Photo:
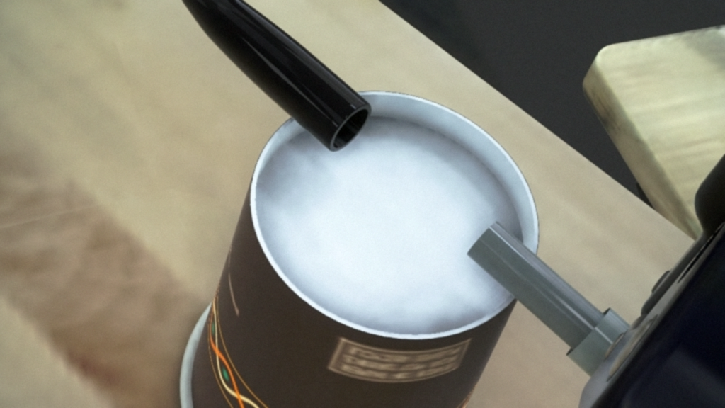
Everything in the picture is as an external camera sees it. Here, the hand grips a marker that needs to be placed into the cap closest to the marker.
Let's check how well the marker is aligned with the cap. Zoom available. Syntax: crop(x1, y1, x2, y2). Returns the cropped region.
crop(190, 18, 580, 408)
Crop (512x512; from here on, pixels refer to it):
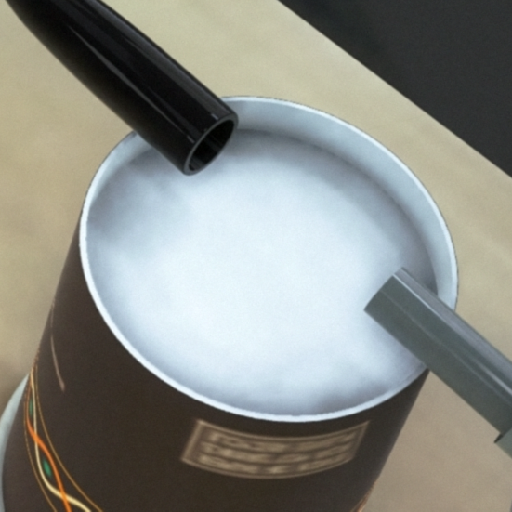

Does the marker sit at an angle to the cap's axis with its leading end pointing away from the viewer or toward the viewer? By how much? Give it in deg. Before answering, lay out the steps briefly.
If it were straight, the marker would be seen about 83° from end-on
It's seen about 85° from end-on
Its back end leans 85 - 83 = 2° away from the viewer, so its leading end points toward the viewer
So: 2° toward
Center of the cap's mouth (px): (211, 145)
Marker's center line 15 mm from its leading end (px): (460, 356)
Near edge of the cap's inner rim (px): (203, 138)
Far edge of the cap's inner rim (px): (219, 152)
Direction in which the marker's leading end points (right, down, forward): [-0.72, -0.66, 0.22]
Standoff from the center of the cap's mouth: 35.4 mm
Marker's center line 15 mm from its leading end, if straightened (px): (460, 356)
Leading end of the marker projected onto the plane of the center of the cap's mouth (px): (214, 142)
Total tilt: 2°
